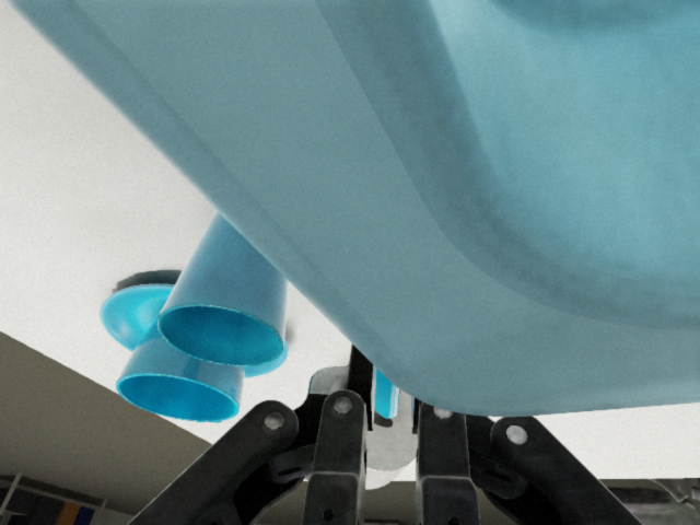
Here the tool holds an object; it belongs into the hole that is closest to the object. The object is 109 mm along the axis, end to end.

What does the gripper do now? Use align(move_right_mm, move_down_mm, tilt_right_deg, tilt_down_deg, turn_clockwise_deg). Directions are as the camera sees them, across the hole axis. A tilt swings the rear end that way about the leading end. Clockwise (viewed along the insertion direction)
align(0.0, -3.2, 11, 1, 0)
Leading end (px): (386, 416)
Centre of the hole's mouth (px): (379, 419)
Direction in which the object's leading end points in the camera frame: [0.04, 0.63, 0.78]
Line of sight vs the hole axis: 22 degrees
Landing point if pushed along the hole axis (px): (380, 425)
